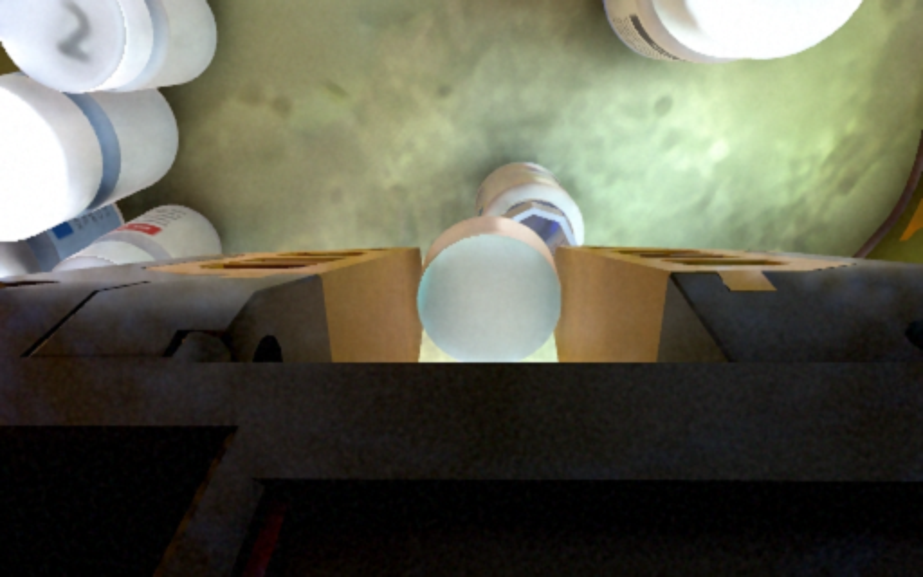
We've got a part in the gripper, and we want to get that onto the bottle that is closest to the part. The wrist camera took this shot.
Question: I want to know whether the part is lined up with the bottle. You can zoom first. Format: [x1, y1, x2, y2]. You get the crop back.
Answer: [290, 80, 610, 400]
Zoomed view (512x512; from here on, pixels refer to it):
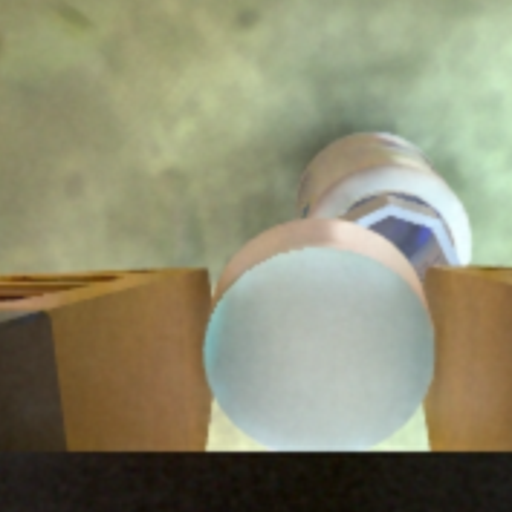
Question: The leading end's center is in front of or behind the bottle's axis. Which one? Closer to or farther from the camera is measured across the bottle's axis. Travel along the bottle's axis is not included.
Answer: in front
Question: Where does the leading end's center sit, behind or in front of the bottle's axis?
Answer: in front
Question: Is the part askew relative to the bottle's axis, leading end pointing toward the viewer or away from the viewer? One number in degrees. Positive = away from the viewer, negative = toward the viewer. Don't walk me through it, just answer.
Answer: -2
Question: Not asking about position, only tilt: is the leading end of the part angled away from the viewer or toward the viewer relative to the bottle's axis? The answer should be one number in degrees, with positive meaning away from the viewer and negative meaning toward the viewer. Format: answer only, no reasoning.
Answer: -2
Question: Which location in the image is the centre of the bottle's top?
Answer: (394, 272)
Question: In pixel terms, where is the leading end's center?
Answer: (318, 320)
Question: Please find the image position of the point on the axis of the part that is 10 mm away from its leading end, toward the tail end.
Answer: (319, 355)
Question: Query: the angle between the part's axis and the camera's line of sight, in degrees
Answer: 21
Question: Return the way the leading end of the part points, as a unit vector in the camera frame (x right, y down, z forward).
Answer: [0.03, -0.38, 0.93]
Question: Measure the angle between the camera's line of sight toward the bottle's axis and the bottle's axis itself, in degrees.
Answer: 18
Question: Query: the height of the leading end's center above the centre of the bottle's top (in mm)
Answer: 29.5
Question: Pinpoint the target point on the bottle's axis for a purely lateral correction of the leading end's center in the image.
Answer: (421, 347)
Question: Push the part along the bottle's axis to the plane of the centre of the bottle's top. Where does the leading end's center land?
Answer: (310, 249)
